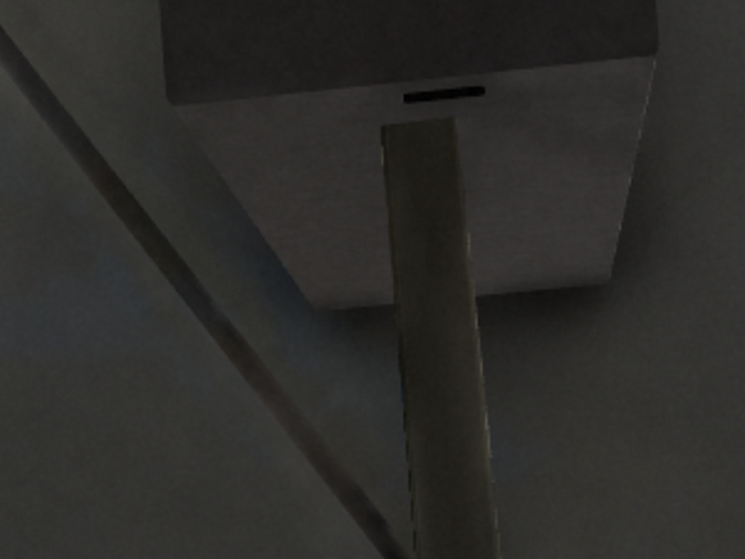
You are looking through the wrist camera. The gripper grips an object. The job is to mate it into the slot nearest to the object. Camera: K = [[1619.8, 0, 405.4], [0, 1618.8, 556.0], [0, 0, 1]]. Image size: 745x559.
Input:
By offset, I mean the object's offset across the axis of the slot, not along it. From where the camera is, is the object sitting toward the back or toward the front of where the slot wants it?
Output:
front
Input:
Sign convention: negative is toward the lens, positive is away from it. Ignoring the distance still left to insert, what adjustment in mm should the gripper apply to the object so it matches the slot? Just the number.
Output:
4.2
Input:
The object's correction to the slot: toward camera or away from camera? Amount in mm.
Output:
Away from camera, 4.2 mm.
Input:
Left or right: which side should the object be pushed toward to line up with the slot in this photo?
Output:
right
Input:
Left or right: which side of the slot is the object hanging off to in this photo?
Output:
left
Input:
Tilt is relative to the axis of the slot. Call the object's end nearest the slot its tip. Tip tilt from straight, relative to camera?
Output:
14° away from the camera.
